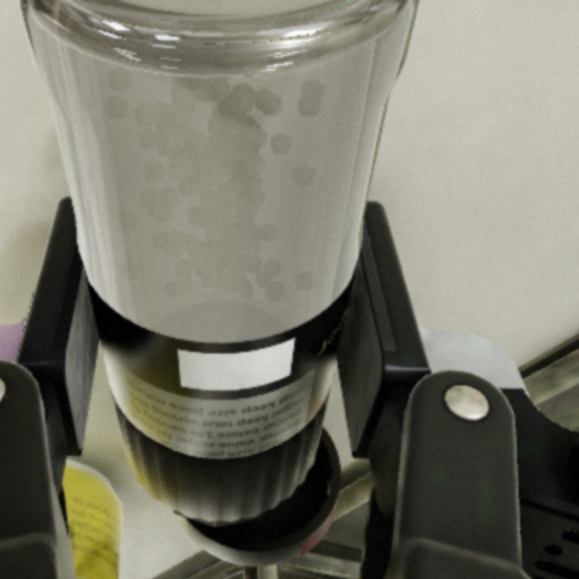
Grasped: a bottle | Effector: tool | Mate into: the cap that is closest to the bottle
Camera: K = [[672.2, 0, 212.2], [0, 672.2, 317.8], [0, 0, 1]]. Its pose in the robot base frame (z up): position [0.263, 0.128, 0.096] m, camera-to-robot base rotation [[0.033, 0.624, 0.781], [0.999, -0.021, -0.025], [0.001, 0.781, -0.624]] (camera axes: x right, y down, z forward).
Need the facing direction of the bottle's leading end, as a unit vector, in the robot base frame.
[1.00, -0.02, 0.02]
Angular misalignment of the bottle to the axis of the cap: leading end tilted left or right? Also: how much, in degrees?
Left, 1°
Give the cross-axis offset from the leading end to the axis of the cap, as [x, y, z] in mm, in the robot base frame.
[0.0, 8.0, -0.2]
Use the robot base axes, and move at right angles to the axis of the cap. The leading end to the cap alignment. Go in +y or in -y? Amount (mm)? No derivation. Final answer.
+y, 8 mm
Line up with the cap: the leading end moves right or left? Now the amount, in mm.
Right, 8 mm
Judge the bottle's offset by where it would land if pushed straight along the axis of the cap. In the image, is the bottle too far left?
Yes
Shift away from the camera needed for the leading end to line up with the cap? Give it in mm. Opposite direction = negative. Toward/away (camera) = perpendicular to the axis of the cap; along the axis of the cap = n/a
0
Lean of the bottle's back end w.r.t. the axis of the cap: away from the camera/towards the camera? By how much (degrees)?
Away, 1°
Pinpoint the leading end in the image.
x=220, y=452
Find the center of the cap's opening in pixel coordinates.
x=254, y=466
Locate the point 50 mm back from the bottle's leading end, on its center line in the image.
x=219, y=315
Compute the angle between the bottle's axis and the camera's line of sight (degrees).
28°
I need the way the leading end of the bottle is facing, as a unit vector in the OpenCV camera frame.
[0.01, 0.64, 0.77]
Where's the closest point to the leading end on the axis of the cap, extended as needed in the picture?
x=254, y=451
